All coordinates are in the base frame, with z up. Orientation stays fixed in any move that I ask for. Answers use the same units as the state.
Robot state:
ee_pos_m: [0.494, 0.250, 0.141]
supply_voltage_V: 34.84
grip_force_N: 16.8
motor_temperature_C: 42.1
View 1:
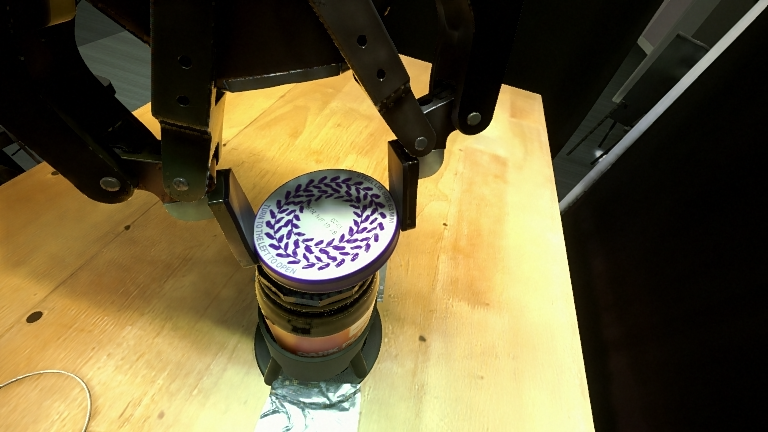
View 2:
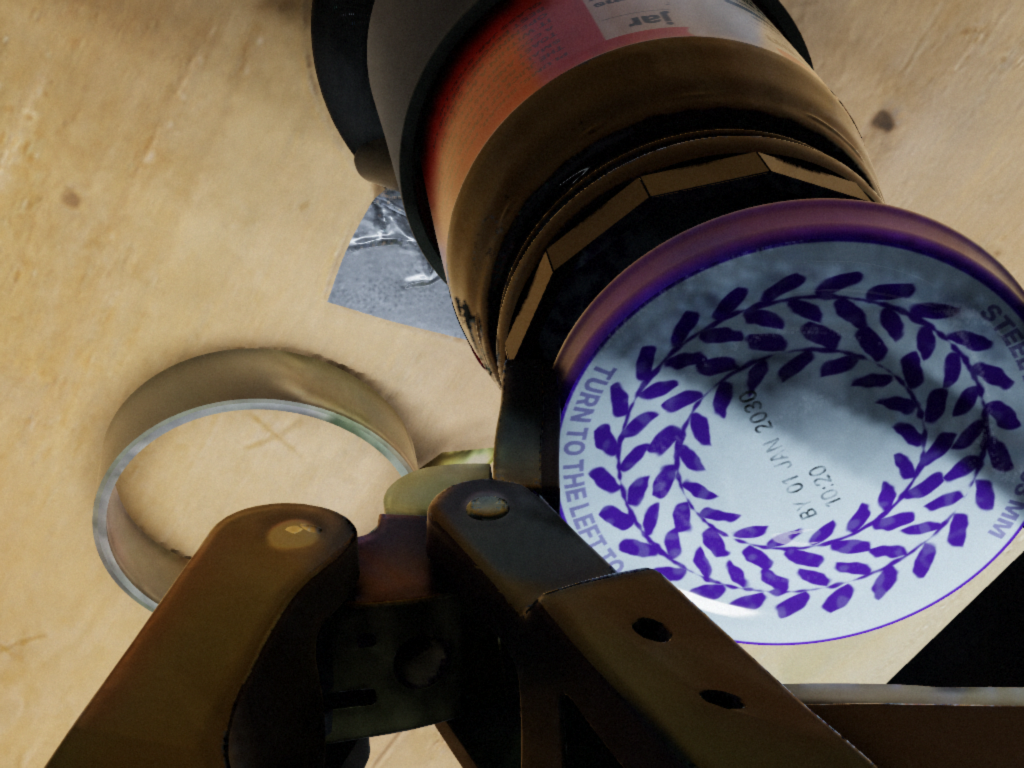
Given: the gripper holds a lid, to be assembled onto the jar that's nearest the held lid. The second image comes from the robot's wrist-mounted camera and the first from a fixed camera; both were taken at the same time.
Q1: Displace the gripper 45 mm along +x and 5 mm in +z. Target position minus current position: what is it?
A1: [0.045, 0.000, 0.005]
